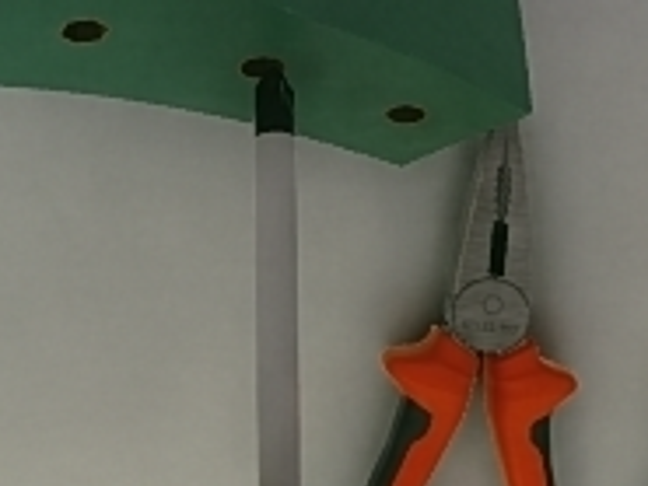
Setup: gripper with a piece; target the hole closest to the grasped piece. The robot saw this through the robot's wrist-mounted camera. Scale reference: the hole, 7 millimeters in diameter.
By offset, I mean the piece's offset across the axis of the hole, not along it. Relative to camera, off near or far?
Near
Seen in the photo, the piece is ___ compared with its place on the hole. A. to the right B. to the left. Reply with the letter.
A
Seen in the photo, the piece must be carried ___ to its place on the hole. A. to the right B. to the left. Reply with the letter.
B
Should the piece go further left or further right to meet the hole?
left
